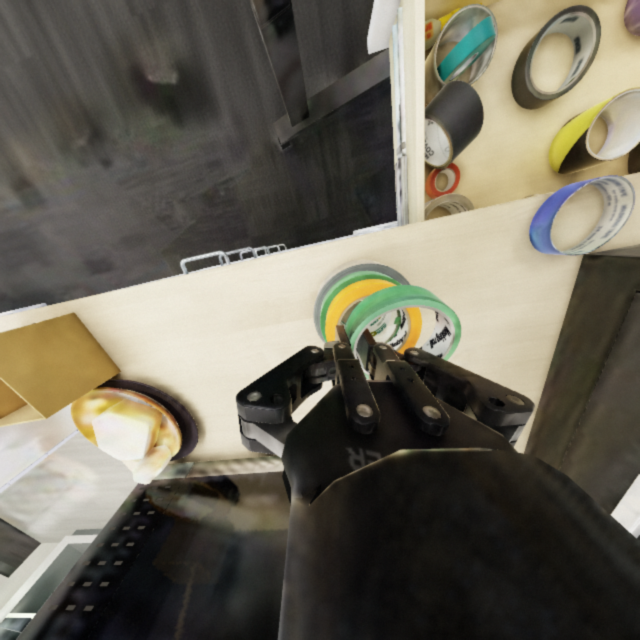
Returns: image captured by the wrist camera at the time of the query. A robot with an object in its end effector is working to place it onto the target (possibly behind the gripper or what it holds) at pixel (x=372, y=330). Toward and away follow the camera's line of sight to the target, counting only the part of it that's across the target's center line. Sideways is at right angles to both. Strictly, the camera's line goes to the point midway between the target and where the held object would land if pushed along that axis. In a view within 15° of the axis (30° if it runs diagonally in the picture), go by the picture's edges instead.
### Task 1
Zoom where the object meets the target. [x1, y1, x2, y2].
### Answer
[260, 190, 470, 400]
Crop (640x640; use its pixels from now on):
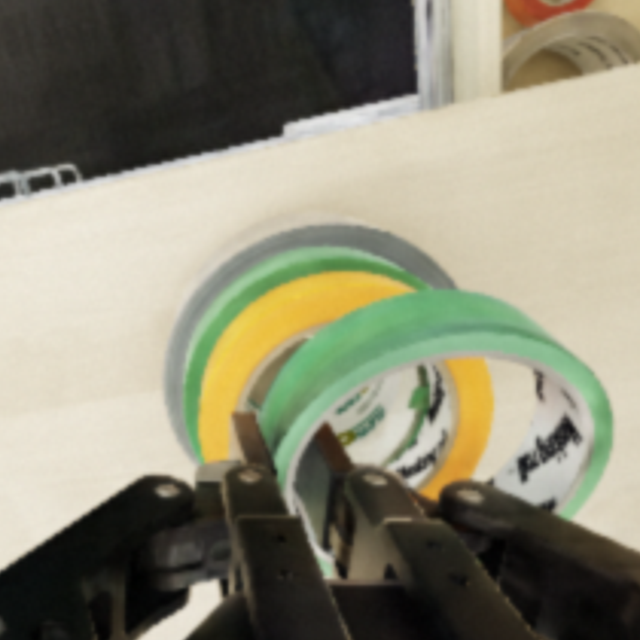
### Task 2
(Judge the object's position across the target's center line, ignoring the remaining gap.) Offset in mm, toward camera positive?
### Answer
6.9 mm
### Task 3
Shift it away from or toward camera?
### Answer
Away
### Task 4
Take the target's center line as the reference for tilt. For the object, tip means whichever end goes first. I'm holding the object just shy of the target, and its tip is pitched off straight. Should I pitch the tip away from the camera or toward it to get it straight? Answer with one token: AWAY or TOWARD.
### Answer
AWAY
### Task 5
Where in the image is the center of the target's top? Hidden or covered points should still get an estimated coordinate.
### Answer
(344, 428)
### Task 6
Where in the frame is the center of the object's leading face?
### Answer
(404, 427)
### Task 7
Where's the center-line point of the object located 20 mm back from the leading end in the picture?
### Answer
(428, 469)
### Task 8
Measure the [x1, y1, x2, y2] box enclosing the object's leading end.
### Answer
[256, 288, 561, 531]
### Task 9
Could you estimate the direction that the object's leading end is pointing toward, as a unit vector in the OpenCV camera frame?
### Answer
[-0.01, -0.55, 0.84]
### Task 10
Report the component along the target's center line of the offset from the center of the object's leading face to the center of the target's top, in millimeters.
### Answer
29.0 mm
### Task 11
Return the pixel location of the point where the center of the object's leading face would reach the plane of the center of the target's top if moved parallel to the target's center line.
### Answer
(379, 391)
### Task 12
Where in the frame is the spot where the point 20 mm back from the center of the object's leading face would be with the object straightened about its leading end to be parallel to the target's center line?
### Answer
(426, 459)
